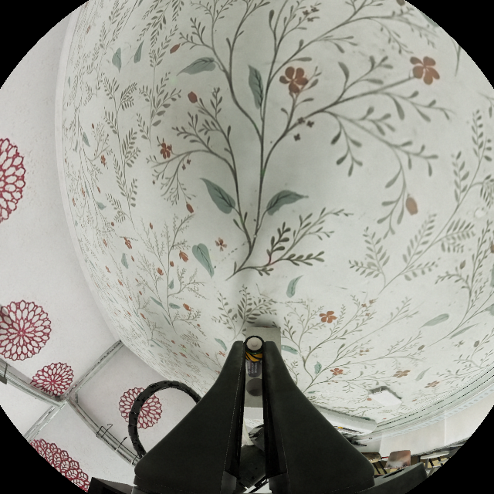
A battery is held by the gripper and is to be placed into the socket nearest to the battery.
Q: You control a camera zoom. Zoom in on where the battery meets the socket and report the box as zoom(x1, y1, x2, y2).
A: zoom(200, 330, 300, 430)
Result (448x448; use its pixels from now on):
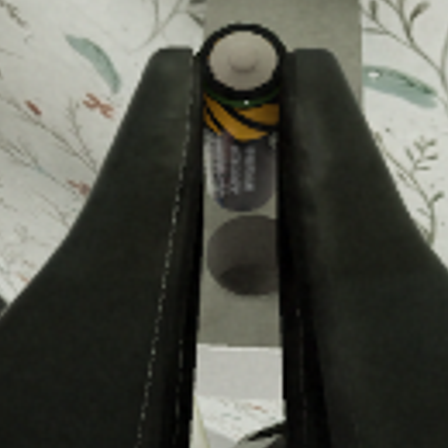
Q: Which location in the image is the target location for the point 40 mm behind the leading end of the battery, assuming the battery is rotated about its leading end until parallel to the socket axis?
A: x=246, y=39
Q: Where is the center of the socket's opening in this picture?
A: x=252, y=254
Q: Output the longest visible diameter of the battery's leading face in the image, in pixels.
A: 69 px
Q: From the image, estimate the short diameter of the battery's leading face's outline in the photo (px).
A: 62 px
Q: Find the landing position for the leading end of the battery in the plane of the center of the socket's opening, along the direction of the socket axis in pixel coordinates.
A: x=240, y=234
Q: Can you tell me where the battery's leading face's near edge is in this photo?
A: x=240, y=214
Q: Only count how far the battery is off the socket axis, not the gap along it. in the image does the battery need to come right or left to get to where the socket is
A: right
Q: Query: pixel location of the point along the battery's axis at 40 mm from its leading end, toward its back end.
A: x=243, y=72
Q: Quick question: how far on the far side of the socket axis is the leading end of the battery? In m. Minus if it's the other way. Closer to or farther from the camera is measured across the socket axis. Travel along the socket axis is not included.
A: 0.004
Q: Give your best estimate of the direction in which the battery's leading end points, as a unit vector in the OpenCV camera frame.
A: [0.03, 0.81, 0.59]
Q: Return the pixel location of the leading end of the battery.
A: x=242, y=182
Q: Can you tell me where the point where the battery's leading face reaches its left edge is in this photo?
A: x=207, y=181
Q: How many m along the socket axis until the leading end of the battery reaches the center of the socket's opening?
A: 0.022 m
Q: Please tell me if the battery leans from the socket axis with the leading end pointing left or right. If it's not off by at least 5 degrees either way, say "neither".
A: neither
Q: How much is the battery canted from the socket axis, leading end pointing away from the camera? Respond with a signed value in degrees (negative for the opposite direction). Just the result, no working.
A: 6
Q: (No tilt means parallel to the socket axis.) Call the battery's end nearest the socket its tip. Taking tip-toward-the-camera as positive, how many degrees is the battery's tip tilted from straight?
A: -6 degrees
